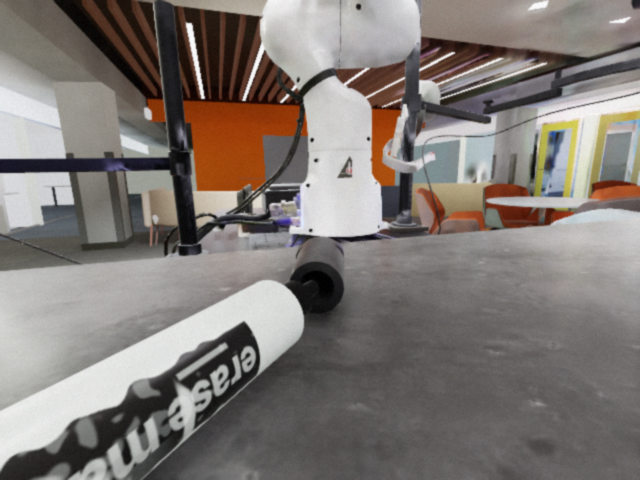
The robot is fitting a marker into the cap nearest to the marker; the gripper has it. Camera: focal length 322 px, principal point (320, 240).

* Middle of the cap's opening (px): (316, 288)
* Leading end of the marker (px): (316, 284)
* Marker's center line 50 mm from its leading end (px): (158, 391)
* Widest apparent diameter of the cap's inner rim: 36 px
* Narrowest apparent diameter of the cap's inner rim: 34 px
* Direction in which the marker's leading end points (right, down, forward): [0.46, -0.20, 0.87]
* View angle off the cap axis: 21.1 deg
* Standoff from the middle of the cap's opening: 2.8 mm
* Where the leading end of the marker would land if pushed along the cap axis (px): (316, 281)

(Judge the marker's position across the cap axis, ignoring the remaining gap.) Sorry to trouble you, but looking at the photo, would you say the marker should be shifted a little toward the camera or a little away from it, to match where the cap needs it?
away

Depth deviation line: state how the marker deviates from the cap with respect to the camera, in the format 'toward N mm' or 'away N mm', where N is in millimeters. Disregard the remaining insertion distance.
toward 2.0 mm

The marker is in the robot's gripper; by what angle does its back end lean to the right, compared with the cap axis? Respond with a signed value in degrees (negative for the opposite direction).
-23.9

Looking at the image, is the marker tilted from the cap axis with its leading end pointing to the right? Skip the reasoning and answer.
Yes

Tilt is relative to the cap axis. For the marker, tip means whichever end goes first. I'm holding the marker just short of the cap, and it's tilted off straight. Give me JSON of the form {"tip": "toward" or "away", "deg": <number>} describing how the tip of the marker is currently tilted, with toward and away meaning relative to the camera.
{"tip": "toward", "deg": 4.5}
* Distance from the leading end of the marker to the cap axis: 2.0 mm
